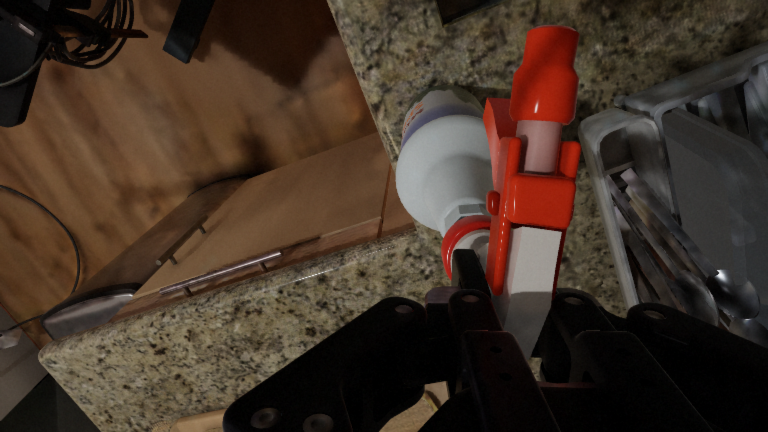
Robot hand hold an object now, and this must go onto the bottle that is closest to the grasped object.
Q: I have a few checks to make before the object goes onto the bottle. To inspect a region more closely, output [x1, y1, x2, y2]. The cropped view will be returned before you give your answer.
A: [240, 62, 610, 432]
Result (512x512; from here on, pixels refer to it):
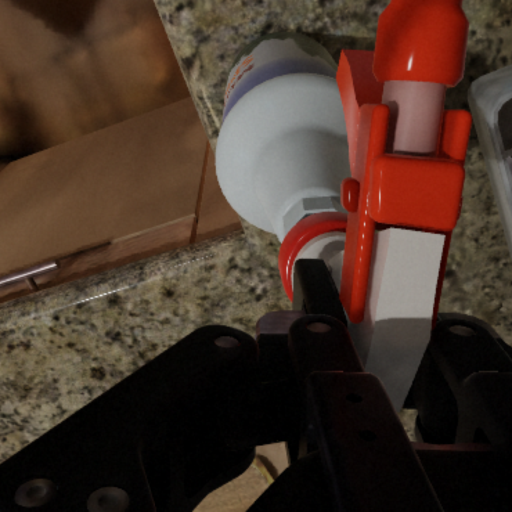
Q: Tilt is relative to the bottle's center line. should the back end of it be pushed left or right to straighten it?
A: left
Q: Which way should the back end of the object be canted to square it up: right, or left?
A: It should be canted left.
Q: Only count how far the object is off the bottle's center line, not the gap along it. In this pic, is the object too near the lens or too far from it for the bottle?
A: Too near
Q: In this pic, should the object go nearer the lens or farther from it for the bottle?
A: Farther
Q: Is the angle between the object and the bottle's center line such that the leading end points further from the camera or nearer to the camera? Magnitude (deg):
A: 14° further
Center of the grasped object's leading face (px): (329, 260)
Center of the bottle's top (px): (319, 240)
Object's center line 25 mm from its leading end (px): (342, 283)
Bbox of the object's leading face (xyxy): [278, 211, 380, 309]
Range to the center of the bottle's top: 23.8 cm
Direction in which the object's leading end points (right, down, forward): [0.06, -0.18, 0.98]
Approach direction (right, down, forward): [0.06, -0.42, 0.91]
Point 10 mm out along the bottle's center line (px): (322, 253)
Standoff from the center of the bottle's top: 29.6 mm
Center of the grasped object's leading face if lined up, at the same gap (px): (329, 281)
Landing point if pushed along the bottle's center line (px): (319, 221)
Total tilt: 15°
